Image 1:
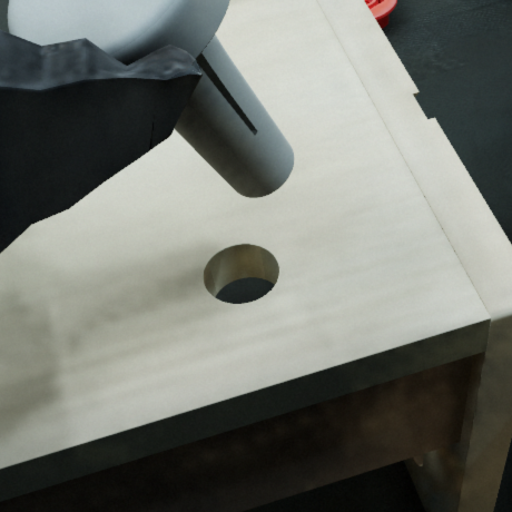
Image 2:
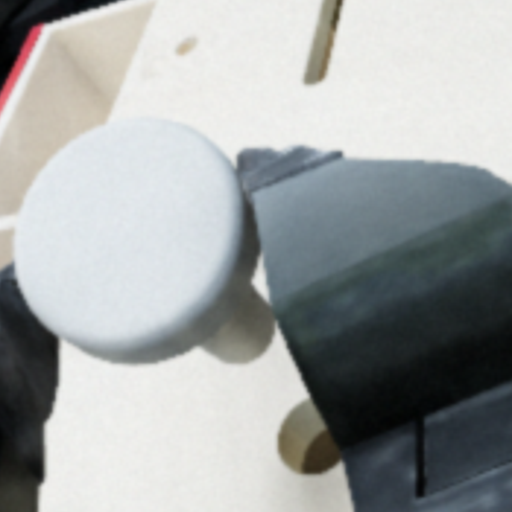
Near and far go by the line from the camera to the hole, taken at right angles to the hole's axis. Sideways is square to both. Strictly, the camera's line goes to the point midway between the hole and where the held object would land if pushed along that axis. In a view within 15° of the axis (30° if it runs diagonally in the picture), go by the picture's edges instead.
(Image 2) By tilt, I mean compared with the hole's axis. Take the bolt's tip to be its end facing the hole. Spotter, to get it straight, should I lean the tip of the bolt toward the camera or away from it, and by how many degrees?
Toward the camera, 21°
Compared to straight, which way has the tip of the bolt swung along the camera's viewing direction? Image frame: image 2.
Away from the camera
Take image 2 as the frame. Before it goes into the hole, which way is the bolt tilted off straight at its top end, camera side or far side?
Camera side
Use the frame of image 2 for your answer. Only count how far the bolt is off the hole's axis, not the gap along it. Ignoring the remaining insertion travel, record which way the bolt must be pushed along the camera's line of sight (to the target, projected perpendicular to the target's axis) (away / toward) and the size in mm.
Toward, 8.3 mm
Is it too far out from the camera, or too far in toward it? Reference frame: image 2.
Too far out from the camera, 8.3 mm.
